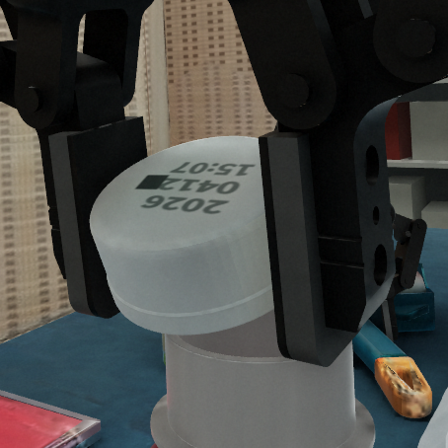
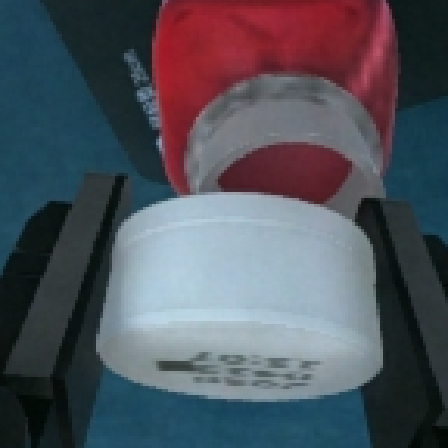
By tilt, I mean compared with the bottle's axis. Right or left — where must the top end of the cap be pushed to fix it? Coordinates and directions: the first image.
It must be pushed to the right.
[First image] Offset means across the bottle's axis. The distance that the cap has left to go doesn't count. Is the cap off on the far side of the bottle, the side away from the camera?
Yes
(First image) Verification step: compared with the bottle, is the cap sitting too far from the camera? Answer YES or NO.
YES
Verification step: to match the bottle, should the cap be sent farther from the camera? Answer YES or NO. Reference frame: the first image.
NO
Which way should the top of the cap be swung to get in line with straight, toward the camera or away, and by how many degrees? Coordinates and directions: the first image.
Away from the camera, 21.0°
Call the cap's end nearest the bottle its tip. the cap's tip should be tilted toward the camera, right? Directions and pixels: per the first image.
yes
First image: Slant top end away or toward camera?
away
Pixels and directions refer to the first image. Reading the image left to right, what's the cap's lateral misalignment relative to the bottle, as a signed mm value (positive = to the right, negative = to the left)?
-7 mm
